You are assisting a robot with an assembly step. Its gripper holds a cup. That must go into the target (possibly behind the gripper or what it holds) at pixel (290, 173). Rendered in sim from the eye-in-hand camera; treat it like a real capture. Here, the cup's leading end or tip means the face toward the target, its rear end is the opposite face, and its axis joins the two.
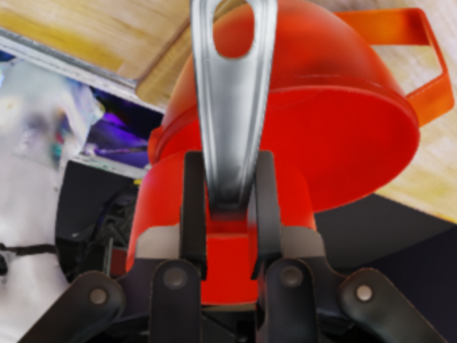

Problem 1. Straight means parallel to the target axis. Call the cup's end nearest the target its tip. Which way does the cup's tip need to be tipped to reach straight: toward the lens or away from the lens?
Toward the lens, by 10°.

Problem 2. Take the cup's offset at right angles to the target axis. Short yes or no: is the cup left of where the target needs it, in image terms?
Yes

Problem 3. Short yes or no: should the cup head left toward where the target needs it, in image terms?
No

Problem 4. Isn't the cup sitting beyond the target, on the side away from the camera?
Yes
